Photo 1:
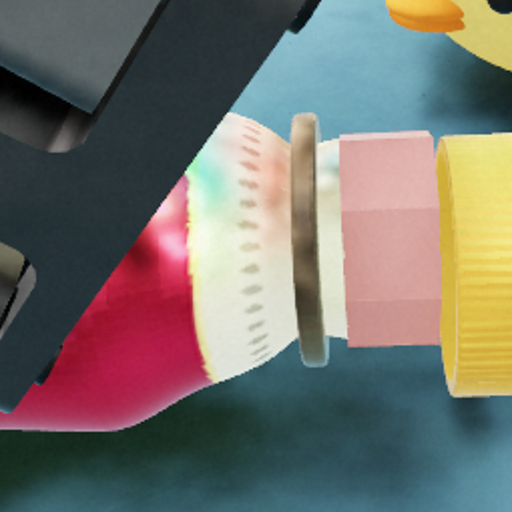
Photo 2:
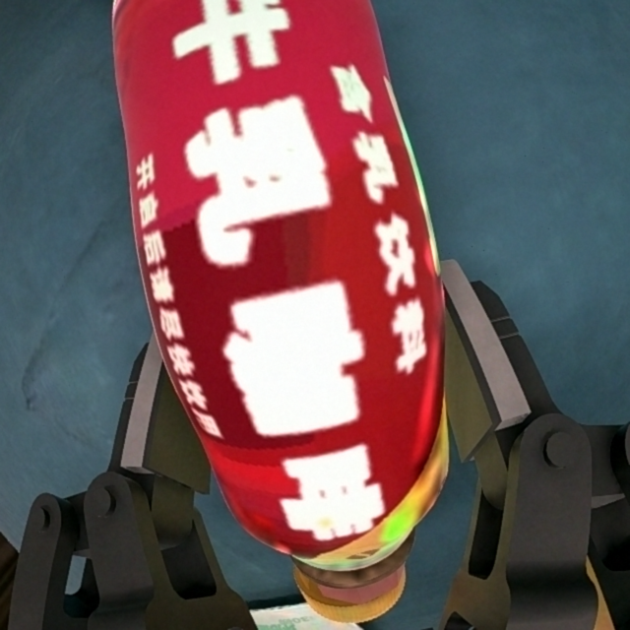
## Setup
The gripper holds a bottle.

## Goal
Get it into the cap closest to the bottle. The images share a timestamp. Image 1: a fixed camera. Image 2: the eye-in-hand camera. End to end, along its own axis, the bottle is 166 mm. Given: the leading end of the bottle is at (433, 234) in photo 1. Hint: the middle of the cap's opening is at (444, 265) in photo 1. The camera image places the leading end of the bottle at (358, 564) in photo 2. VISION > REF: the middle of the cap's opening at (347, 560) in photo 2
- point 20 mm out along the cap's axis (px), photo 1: (304, 270)
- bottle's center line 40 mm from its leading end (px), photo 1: (158, 245)
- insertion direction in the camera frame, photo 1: [1.00, -0.04, -0.07]
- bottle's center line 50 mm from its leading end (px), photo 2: (331, 450)
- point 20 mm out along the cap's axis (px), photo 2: (337, 526)
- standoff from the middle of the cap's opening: 1 mm
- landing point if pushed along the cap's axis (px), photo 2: (358, 566)
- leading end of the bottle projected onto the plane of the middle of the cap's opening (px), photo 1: (442, 234)
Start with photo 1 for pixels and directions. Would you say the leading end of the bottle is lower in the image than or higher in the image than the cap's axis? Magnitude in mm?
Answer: higher, 4 mm
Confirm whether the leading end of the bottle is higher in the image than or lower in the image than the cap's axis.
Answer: higher
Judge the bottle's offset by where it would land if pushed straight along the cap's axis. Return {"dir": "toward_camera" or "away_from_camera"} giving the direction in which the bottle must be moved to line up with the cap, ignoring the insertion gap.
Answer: {"dir": "toward_camera"}
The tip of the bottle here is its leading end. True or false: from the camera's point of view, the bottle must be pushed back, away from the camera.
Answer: False
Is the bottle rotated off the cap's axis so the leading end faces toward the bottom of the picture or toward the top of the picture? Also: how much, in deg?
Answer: 0°
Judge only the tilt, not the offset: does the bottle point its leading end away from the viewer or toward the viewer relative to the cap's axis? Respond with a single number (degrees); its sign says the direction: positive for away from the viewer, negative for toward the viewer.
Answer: -1
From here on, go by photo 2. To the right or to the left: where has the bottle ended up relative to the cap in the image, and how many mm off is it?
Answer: To the right, 3 mm
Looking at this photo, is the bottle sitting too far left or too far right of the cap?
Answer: It's sitting too far right.
